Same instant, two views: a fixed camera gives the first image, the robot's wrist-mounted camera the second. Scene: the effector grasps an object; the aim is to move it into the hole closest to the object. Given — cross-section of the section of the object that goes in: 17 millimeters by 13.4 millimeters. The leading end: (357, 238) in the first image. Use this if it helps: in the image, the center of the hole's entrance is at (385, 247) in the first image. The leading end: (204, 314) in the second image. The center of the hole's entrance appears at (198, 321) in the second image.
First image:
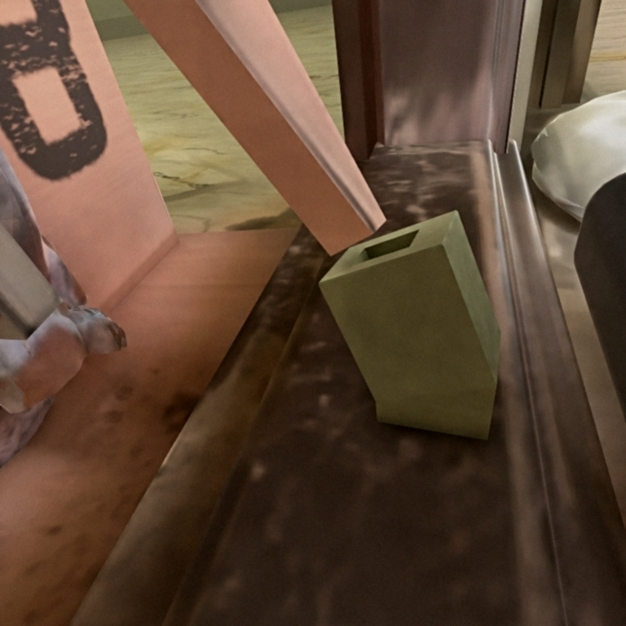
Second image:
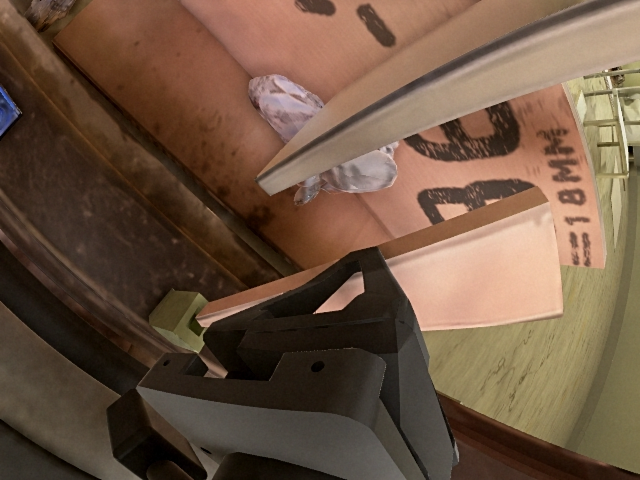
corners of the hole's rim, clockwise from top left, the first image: (364, 248), (419, 229), (409, 247), (349, 266)
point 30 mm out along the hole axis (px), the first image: (341, 145)
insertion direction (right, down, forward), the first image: [0.43, 0.85, 0.31]
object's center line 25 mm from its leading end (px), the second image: (227, 312)
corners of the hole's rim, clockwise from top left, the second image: (198, 306), (211, 317), (199, 337), (185, 325)
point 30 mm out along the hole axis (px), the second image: (222, 326)
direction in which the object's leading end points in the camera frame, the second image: [-0.85, 0.22, 0.48]
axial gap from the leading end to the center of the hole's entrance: 5 mm
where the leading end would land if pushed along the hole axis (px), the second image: (200, 313)
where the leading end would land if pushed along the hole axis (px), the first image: (365, 256)
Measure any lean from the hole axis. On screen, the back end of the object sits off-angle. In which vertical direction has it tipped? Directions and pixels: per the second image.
Up
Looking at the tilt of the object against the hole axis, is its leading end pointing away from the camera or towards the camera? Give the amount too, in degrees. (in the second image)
4° towards
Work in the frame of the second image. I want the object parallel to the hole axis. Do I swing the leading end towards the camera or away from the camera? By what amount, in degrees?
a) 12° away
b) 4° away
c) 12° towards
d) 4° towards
b
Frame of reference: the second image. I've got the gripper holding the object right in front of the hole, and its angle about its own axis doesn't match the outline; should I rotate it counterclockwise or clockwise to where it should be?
Rotate it 14° counterclockwise.
